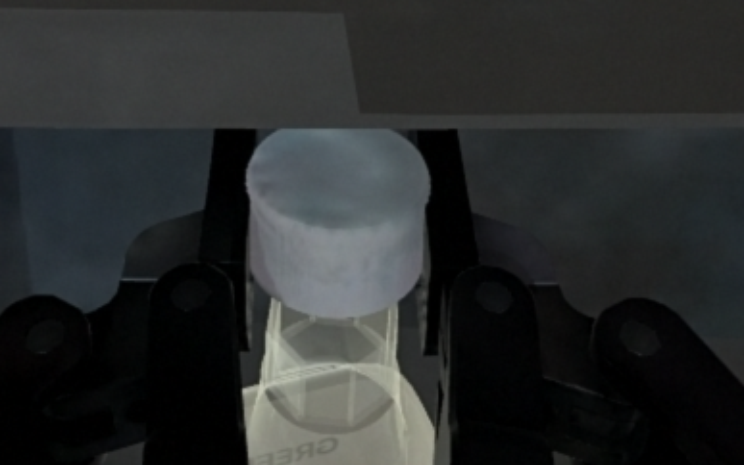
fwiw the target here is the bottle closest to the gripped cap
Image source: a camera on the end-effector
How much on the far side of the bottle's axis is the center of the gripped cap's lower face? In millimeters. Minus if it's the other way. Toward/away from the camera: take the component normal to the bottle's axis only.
-4.2
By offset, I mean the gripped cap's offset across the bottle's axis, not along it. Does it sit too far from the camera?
No.
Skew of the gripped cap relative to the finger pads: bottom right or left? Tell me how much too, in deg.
Left, 0.2°
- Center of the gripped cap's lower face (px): [335, 249]
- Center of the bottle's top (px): [333, 315]
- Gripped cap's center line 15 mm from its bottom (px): [337, 176]
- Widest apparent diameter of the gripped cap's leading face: 179 px
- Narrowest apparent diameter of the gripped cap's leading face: 127 px
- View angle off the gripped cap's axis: 48.4°
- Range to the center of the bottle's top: 18.3 cm
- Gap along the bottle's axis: 19.5 mm
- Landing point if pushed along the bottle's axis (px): [330, 334]
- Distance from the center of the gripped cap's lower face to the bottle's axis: 4.2 mm
